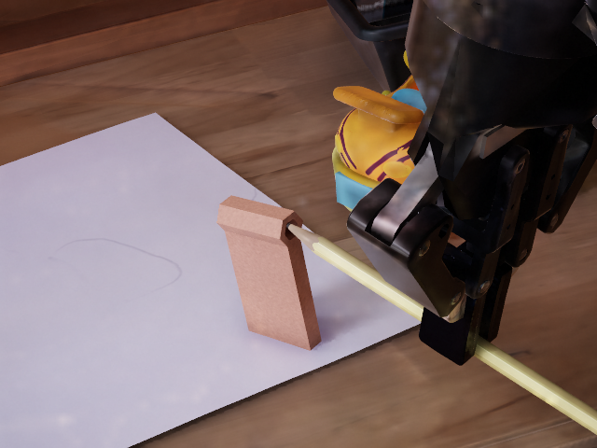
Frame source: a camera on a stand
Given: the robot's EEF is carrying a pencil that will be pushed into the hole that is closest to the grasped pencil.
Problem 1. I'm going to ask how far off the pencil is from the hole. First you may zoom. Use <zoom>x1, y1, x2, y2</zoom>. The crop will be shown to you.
<zoom>250, 170, 350, 270</zoom>
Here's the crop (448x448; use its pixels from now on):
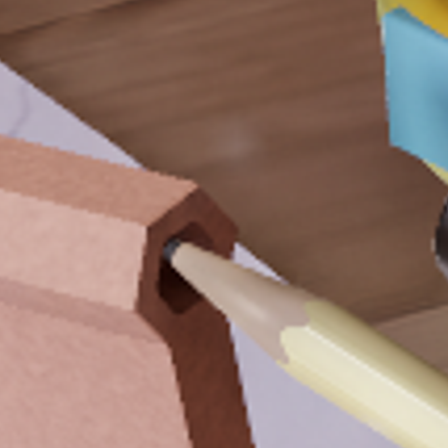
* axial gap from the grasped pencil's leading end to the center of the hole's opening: 1.5 mm
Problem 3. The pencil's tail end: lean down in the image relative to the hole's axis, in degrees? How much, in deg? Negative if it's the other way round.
16
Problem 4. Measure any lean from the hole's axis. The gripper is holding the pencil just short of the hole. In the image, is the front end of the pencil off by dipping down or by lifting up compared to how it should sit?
up
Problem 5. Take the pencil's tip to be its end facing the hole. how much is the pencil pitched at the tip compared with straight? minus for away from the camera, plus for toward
+10°
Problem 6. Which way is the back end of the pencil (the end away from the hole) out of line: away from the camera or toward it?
Away from the camera
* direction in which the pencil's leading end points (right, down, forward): [-0.76, -0.48, 0.44]
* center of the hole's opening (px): (186, 268)
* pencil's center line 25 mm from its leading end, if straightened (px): (390, 302)
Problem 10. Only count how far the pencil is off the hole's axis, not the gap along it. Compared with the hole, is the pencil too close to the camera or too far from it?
Too close
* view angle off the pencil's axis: 63 deg
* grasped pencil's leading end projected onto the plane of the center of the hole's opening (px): (153, 242)
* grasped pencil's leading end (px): (167, 246)
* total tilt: 19 deg
